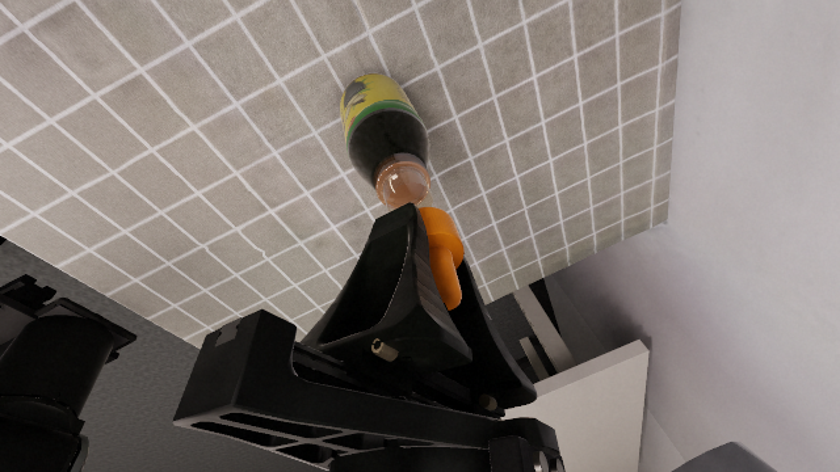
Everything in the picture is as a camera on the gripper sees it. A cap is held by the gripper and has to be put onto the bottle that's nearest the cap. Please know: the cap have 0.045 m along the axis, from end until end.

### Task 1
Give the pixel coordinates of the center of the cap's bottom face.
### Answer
(422, 233)
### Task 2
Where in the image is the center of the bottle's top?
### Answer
(404, 189)
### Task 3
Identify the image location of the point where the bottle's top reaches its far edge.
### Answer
(411, 206)
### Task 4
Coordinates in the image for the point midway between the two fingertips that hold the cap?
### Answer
(423, 236)
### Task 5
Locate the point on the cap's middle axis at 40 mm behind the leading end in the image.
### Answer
(447, 296)
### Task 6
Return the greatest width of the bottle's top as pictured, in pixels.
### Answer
46 px
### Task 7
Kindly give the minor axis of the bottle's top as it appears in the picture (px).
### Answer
39 px
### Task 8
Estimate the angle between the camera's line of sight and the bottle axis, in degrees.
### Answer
33 degrees
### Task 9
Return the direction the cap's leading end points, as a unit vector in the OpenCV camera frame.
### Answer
[-0.24, -0.62, 0.75]
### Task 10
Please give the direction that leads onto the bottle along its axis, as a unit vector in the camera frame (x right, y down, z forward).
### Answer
[-0.23, -0.62, 0.75]
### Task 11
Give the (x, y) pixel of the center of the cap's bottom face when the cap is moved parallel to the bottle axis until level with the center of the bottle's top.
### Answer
(404, 186)
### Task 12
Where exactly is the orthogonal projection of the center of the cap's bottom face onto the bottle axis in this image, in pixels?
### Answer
(422, 236)
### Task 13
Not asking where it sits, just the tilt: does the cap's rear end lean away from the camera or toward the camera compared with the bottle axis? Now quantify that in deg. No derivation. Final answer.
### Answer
0 degrees
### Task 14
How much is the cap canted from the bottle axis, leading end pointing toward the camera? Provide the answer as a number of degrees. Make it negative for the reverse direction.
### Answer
0
